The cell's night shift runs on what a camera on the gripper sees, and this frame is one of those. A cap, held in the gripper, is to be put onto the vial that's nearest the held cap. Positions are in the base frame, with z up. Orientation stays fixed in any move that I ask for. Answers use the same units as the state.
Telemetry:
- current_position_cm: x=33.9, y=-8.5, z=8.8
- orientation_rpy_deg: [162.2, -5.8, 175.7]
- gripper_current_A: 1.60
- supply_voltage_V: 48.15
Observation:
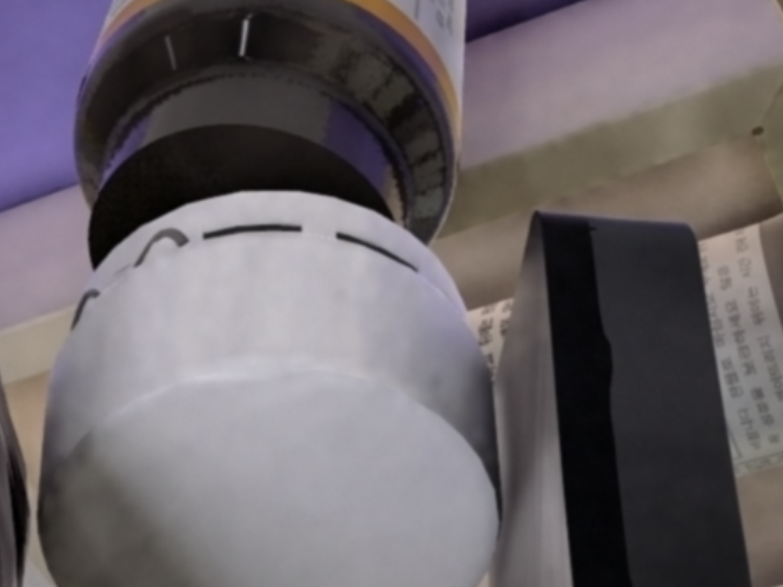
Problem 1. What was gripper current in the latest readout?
1.60 A

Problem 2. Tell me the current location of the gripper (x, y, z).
x=33.9, y=-8.5, z=8.8
